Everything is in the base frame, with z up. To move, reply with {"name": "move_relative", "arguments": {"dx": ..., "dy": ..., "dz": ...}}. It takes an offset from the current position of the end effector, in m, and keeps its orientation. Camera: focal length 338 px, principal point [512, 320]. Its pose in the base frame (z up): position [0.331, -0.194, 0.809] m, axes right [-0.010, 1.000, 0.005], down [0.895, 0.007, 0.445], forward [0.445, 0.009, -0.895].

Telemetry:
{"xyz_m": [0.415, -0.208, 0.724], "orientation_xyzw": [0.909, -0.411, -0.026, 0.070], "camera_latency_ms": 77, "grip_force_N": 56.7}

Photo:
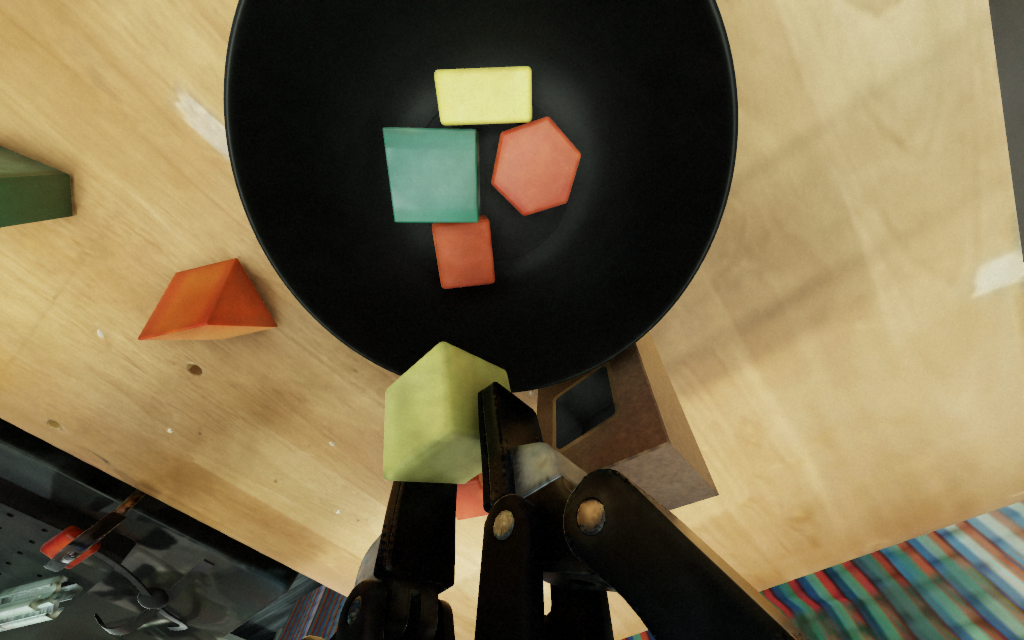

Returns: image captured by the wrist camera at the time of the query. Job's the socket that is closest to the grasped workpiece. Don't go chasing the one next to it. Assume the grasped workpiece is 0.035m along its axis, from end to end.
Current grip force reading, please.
56.7 N

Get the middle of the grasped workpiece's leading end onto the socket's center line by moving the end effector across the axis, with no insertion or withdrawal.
{"name": "move_relative", "arguments": {"dx": -0.015, "dy": 0.017, "dz": -0.023}}
